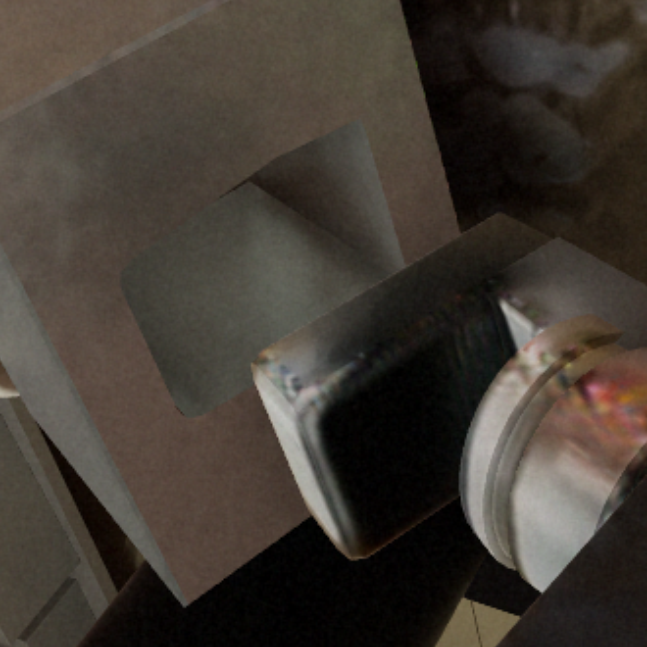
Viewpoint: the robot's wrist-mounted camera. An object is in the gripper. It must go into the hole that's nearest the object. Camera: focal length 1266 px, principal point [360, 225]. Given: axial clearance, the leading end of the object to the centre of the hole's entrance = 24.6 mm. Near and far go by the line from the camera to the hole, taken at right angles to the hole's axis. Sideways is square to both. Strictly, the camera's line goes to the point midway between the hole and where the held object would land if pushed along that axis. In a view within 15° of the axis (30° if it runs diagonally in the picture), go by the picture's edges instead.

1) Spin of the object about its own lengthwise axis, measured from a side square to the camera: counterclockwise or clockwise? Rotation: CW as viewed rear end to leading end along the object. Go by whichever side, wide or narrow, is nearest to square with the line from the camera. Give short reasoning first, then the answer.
Across its leading end, its midline runs from [271, 436] to [511, 291]
Square to the camera, that would run from [308, 480] to [483, 243]
So it's rolled about 28° clockwise
Answer: Clockwise
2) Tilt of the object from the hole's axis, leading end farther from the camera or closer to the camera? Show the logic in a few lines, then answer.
Leading end at [396, 361]
20 mm back along its center line: [538, 467]
If it were straight, that would be at [552, 476]
The difference has a component of 16.1 px closer to the camera
At about 8.06 px/mm, that's 16.1 / 8.06 = 2.0 mm
Its rear end leans asin(2.0 / 20) = 6° that way, so its leading end points farther from the camera
Answer: Farther
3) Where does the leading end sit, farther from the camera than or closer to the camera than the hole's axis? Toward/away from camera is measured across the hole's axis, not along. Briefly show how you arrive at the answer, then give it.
Leading end at [396, 361], hole at [273, 273]
Gap along the axis ≈ 24.6 mm
Pushed straight in, it lands at [254, 256]
Its miss has a component of 25.5 px closer to the camera
Scale that way ≈ 7.65 px/mm
Offset = 25.5 / 7.65 = 3.3 mm
Answer: Closer
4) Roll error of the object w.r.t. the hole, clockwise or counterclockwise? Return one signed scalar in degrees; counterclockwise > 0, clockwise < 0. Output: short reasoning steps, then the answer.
Across its leading end, its midline runs from [271, 436] to [511, 291]
Matched to the hole, that would run from [273, 440] to [510, 287]
So it's rolled about 2° clockwise
Answer: -2
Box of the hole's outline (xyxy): [120, 118, 408, 415]
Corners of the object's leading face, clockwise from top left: [238, 351], [490, 207], [532, 369], [303, 514]
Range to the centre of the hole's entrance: 13.0 cm
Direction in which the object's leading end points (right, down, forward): [-0.50, -0.30, 0.81]
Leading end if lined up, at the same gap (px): [415, 379]
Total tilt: 6°
